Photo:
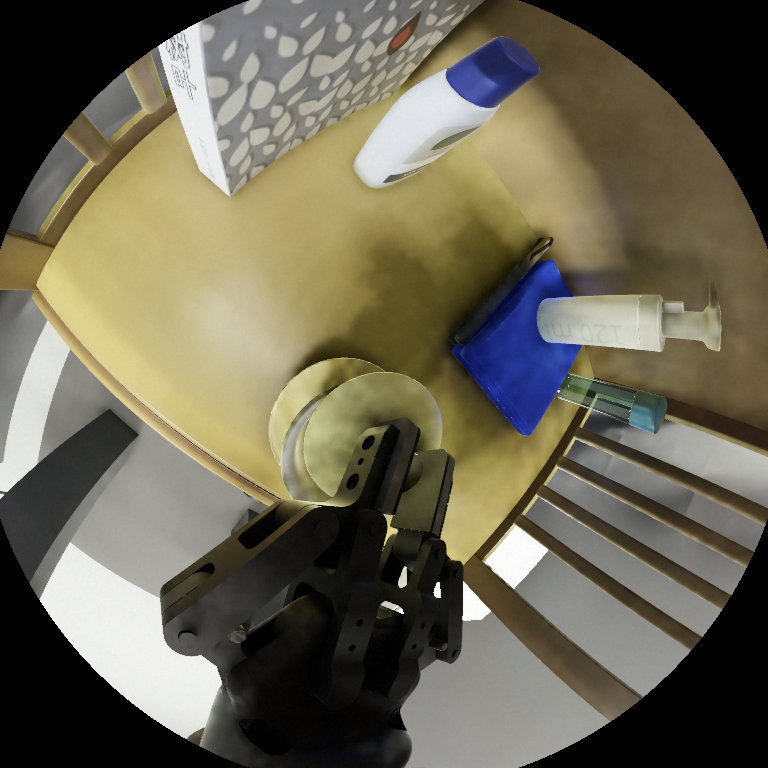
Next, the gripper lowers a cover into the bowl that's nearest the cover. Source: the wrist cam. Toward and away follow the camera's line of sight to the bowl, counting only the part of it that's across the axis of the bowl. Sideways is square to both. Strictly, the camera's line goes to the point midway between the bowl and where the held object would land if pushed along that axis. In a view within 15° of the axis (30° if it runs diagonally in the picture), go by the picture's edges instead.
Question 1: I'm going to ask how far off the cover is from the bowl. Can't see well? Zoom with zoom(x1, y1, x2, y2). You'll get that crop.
zoom(220, 230, 570, 580)
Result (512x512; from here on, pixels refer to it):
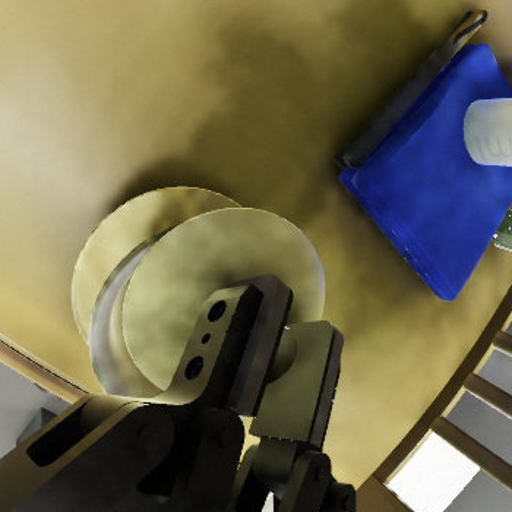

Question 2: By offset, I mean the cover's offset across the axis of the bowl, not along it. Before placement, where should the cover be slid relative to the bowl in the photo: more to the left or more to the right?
It should be slid more to the left.

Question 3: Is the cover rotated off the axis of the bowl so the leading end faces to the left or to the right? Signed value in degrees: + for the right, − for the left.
2.1

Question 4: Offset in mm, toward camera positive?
6.7 mm

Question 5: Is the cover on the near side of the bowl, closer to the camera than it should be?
Yes

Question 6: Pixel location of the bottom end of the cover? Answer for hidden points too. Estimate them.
(231, 313)

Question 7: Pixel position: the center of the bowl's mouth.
(211, 336)

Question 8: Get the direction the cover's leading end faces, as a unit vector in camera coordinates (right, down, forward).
[-0.36, -0.25, 0.90]

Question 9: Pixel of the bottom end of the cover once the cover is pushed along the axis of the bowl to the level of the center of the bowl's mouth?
(224, 306)

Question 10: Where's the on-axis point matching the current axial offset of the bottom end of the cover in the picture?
(217, 344)
